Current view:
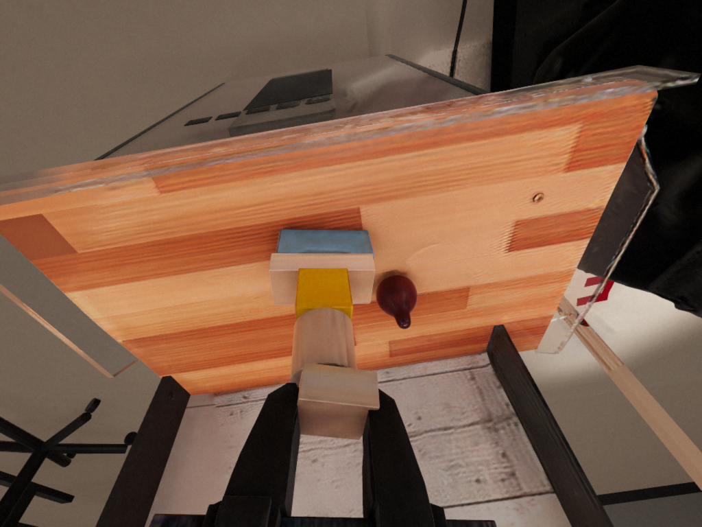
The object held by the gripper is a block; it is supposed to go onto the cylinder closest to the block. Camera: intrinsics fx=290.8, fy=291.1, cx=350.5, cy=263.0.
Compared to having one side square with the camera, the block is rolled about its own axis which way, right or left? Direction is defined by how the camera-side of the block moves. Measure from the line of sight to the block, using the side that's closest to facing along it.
right

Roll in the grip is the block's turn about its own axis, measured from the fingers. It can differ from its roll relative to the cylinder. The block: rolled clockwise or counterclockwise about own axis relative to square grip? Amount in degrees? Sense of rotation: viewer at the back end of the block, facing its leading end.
clockwise, 9°

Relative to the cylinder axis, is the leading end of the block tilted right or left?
right

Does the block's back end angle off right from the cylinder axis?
no

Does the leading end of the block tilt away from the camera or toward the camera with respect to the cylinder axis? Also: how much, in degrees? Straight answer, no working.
0°

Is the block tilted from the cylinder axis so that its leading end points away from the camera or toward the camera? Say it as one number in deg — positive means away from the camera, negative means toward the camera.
0

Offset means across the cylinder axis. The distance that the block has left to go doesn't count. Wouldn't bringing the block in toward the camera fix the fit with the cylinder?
No

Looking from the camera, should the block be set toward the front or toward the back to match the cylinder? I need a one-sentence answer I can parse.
It should be set toward the back.

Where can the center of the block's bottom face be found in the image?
(334,385)

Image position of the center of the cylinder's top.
(324,382)

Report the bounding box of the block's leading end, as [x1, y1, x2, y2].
[295, 361, 377, 405]

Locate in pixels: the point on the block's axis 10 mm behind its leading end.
(333,409)

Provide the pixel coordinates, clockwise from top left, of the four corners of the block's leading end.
(303,361), (377,370), (359,405), (295,398)

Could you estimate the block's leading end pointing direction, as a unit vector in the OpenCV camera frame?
[0.00, -0.63, 0.78]

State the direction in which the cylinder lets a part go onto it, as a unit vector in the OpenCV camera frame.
[-0.08, -0.63, 0.77]

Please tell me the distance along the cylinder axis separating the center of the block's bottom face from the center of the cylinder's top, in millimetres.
2 mm

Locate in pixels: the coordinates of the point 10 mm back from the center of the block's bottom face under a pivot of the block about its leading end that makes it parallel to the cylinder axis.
(335,409)

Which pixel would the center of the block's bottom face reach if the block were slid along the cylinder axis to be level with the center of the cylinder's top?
(334,379)
